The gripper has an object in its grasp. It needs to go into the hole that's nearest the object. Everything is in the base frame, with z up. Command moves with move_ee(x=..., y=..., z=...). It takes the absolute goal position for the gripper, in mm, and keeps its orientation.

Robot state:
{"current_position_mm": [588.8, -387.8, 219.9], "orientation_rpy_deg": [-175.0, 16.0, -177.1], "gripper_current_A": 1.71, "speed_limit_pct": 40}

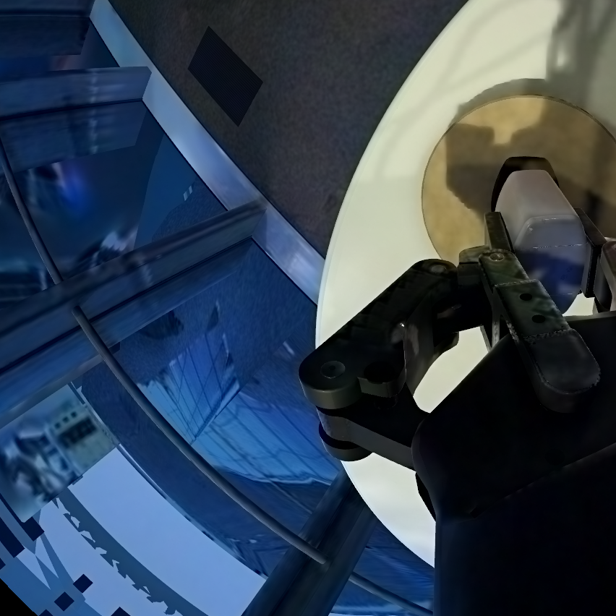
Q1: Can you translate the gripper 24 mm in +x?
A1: move_ee(x=612.8, y=-387.8, z=219.9)
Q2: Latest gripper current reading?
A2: 1.71 A
